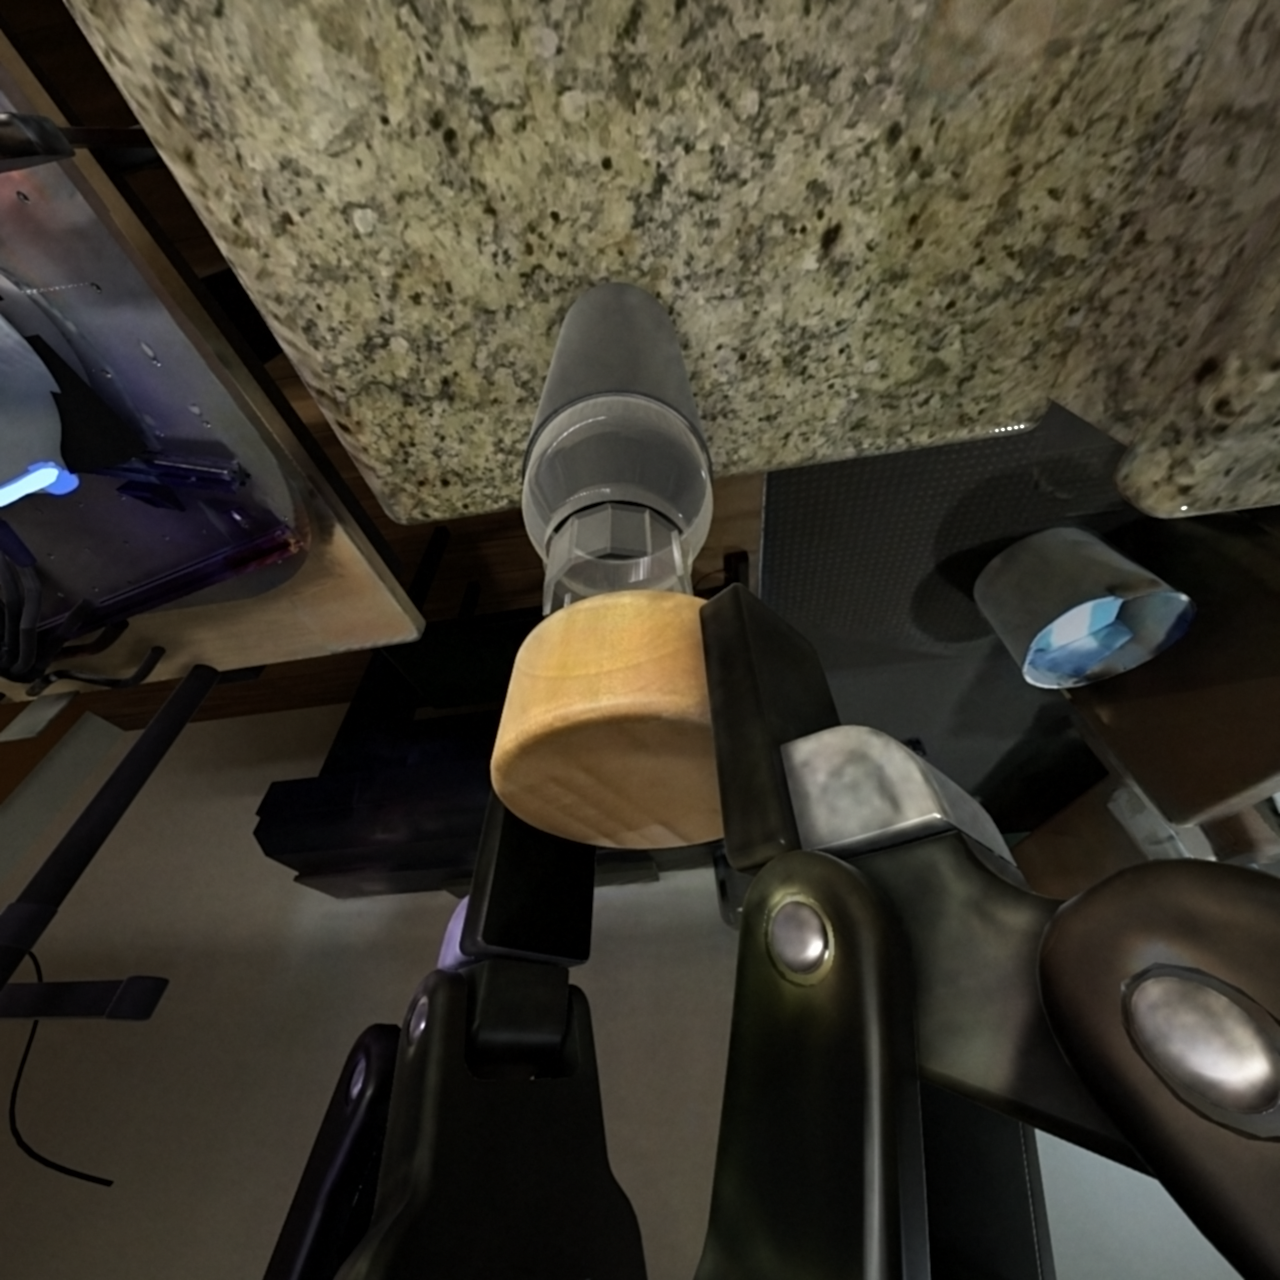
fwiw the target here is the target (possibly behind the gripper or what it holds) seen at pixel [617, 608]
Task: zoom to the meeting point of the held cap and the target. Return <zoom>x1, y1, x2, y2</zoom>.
<zoom>150, 200, 900, 950</zoom>
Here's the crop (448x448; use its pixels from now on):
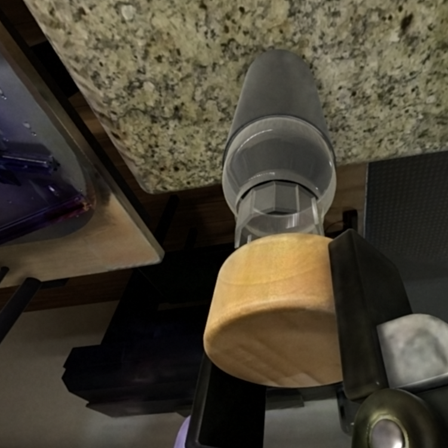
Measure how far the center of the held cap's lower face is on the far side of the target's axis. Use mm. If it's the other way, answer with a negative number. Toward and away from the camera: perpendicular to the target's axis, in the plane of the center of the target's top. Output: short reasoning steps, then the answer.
Leading end at (294, 289), target at (279, 244)
Gap along the axis ≈ 41.1 mm
Pushed straight on, it lands at (291, 212)
Its miss has a component of 31.4 px to the near side
Scale that way ≈ 1.69 px/mm
Offset = 31.4 / 1.69 = 18.6 mm
Answer: -18.6
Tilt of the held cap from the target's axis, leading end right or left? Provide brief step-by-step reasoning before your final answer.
Leading end at (294, 289)
20 mm back along its center line: (294, 345)
If it were straight, that would be at (296, 346)
The difference has a component of 1.9 px left
At about 3.56 px/mm, that's 1.9 / 3.56 = 0.5 mm
Its tail end leans asin(0.5 / 20) = 1° that way, so its leading end points right
Answer: right
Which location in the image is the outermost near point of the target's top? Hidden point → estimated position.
(277, 206)
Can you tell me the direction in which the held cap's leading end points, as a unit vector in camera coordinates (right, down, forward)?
[0.00, -0.72, 0.69]
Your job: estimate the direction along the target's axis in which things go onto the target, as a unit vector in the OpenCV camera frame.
[-0.03, -0.74, 0.67]
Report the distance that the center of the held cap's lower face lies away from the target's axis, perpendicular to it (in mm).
19.4 mm
